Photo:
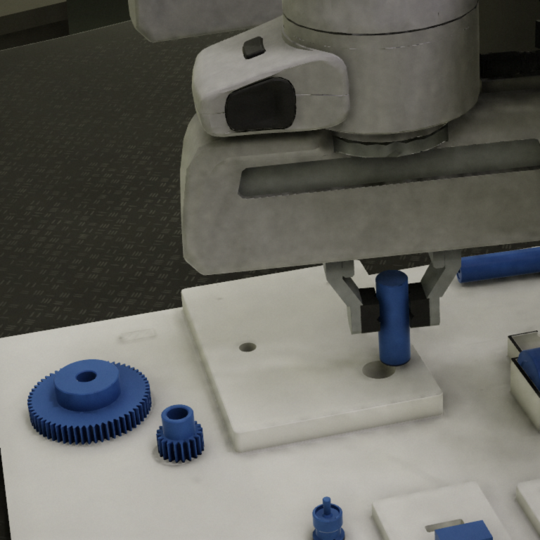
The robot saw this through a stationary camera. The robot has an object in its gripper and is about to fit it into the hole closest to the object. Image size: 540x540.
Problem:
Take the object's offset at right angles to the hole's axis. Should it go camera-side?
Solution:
Yes.

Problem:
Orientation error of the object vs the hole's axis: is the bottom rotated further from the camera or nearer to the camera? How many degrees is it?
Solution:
4° further

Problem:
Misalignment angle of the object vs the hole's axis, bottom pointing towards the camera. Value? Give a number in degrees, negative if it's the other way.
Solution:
-4

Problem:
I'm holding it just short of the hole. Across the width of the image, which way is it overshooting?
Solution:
To the right.

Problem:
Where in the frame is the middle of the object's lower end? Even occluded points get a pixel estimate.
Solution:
(395, 357)

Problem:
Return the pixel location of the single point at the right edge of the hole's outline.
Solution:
(395, 369)

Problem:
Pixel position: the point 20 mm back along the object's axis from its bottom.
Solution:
(393, 325)

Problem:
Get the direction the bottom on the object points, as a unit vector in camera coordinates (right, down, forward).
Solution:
[0.08, 0.84, 0.53]

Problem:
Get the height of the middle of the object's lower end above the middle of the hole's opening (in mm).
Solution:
1.5

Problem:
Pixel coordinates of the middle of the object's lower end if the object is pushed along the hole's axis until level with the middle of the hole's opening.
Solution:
(395, 360)
